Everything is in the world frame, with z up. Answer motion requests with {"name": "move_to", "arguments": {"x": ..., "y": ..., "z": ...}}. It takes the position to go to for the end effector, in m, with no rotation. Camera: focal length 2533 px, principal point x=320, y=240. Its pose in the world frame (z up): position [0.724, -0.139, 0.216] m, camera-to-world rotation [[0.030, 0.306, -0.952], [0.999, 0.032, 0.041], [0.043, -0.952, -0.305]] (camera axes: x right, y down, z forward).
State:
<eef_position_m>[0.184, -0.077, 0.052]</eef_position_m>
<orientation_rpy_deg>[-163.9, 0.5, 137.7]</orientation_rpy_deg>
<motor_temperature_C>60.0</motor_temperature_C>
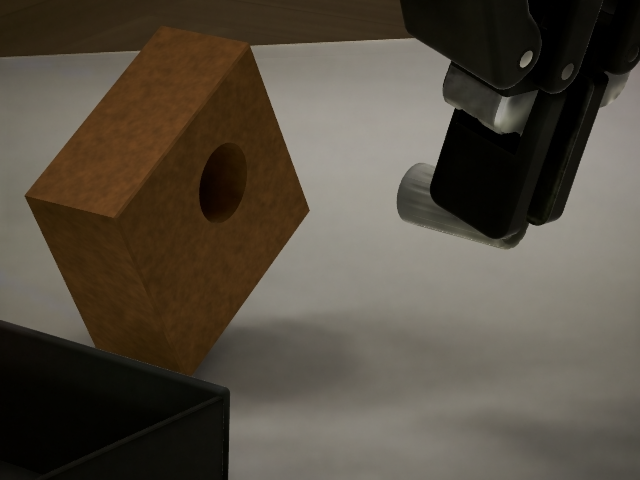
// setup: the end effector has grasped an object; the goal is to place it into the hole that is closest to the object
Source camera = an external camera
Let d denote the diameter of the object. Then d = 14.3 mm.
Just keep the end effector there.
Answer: {"name": "move_to", "arguments": {"x": 0.184, "y": -0.077, "z": 0.052}}

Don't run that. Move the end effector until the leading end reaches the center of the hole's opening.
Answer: {"name": "move_to", "arguments": {"x": 0.167, "y": -0.121, "z": 0.048}}
